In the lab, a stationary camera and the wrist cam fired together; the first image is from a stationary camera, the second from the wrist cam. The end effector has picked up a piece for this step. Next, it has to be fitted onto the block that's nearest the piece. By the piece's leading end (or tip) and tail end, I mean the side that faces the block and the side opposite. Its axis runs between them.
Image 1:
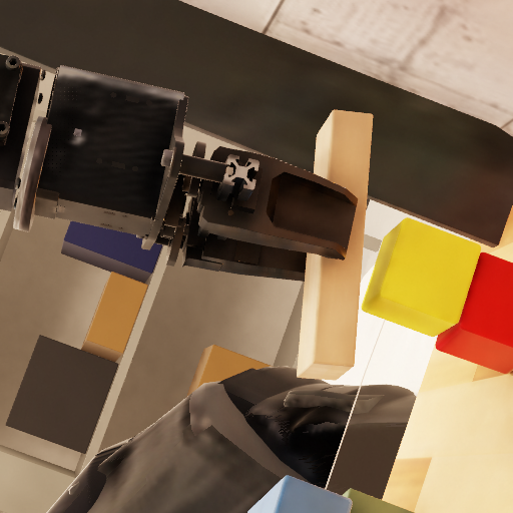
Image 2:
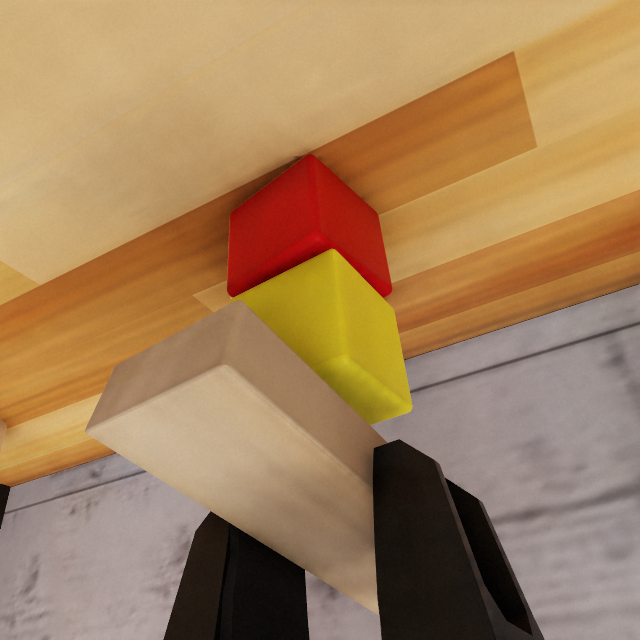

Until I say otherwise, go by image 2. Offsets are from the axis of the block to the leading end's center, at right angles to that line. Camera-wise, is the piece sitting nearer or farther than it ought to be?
farther

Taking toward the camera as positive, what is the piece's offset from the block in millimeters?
-2 mm

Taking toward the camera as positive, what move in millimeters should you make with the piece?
2 mm

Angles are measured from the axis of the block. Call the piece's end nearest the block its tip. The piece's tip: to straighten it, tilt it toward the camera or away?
Toward, by 12°.

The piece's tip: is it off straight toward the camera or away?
Away, by 12°.

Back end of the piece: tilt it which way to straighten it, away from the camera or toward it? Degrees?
Away from the camera, 12°

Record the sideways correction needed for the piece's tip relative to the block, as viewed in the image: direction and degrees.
Left, 6°

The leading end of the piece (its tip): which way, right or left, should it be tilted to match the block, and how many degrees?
Left, 6°
